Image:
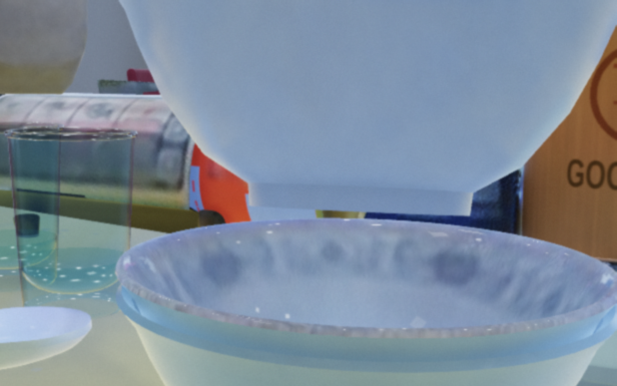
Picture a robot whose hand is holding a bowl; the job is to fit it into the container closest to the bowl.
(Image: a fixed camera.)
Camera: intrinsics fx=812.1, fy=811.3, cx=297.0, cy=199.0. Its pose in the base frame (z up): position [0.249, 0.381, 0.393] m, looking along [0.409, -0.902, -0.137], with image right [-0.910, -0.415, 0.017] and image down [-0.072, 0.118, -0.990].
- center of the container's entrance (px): x=363, y=257
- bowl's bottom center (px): x=358, y=210
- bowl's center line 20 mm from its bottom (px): x=362, y=122
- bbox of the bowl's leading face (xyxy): [249, 205, 470, 215]
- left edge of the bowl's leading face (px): x=248, y=205
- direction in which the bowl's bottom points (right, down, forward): [-0.05, 1.00, 0.00]
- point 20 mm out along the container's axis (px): x=365, y=173
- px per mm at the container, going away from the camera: 0.9
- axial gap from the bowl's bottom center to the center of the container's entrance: 12.1 mm
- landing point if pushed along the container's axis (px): x=357, y=262
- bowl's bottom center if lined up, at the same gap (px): x=364, y=206
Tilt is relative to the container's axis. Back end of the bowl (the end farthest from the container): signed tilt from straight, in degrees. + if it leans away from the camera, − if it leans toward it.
8°
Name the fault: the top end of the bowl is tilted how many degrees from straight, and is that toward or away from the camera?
8 degrees away from the camera
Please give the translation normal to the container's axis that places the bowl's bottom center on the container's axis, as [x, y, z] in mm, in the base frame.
[0.7, -5.8, 0.0]
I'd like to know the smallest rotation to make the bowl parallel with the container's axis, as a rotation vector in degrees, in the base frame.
[-8, -2, 0]
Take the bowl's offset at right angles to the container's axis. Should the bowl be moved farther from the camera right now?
Yes
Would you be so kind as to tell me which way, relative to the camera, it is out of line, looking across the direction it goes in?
Toward the camera
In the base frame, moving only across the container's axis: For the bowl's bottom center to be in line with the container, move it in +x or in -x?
+x
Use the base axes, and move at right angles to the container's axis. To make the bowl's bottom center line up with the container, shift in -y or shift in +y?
-y
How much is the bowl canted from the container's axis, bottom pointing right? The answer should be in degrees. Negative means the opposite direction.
-1
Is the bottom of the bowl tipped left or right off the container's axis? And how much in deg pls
left, 1°
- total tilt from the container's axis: 8°
